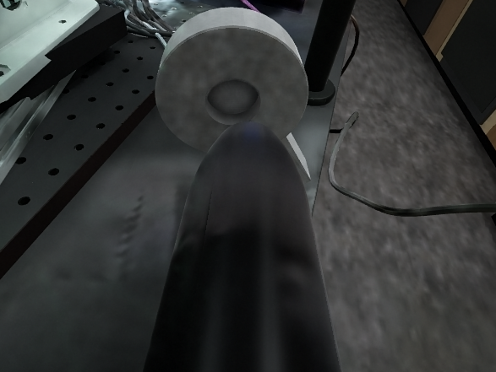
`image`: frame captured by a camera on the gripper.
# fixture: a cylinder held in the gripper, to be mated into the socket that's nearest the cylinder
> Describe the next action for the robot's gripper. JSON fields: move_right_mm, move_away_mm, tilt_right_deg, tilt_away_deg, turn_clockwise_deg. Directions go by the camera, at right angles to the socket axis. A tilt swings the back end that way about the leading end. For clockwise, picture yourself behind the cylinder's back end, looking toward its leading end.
{"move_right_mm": -6.0, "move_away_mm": 14.7, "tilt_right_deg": 4, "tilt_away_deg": 10, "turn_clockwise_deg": 0}

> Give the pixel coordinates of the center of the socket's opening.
(232, 103)

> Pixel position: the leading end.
(248, 146)

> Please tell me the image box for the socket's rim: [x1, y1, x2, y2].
[204, 78, 260, 125]

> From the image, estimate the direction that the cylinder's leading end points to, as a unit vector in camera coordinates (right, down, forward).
[0.03, -0.62, 0.78]

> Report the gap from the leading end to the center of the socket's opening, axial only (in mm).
51.1

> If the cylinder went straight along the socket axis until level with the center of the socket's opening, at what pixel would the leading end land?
(242, 79)

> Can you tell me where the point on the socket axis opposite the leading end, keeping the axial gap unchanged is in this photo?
(236, 170)

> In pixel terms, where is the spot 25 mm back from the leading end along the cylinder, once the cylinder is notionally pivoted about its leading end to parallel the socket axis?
(252, 194)
